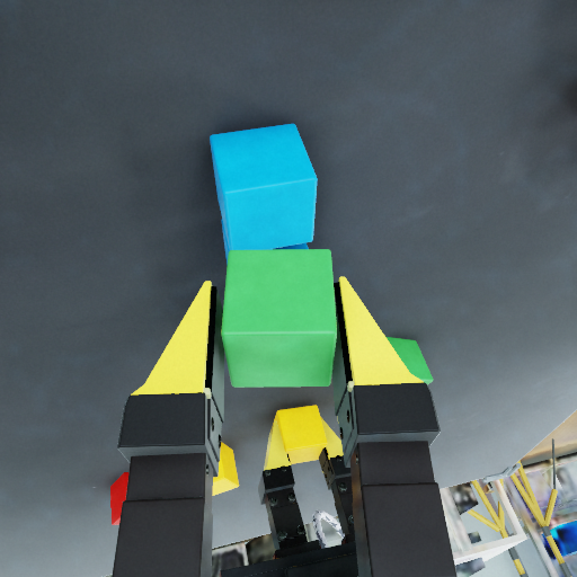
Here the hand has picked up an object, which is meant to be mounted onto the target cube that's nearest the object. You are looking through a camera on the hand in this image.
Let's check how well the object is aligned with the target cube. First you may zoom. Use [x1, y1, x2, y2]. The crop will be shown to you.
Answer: [70, 100, 370, 400]
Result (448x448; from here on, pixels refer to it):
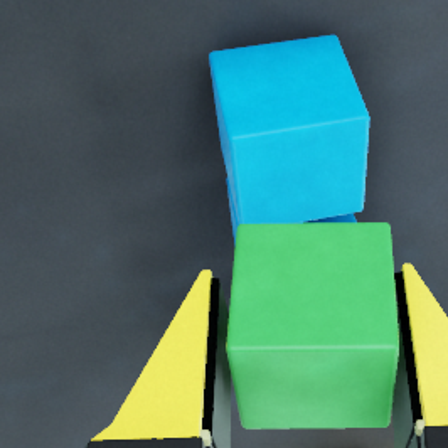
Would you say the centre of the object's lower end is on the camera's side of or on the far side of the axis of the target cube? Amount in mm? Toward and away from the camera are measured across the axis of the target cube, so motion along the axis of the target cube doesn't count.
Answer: 5 mm to the far side
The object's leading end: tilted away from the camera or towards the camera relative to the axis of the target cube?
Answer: Away
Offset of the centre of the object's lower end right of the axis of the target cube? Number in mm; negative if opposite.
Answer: -3
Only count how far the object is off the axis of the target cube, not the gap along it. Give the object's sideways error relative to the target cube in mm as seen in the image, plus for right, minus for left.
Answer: -3 mm
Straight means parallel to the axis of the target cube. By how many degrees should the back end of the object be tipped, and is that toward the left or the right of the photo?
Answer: 13°, toward the right.
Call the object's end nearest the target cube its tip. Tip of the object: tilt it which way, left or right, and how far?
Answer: 13° to the left
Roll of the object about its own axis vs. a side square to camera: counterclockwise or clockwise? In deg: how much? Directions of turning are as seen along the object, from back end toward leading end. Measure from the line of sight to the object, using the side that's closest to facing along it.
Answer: 1° counterclockwise
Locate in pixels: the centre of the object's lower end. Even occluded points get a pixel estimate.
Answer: (314, 268)
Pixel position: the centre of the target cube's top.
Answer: (302, 179)
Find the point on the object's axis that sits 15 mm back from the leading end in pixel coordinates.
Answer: (314, 327)
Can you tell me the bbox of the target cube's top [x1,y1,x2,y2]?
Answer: [228, 116, 372, 235]
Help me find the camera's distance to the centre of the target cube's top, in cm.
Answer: 17.2 cm
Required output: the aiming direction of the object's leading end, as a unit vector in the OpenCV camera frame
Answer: [-0.01, -0.79, 0.61]
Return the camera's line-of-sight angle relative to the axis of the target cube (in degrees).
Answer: 47
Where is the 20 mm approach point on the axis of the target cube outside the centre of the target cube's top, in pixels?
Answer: (323, 247)
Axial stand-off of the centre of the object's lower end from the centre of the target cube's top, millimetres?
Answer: 21 mm
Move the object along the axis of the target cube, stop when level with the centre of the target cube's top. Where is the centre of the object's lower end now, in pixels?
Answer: (293, 196)
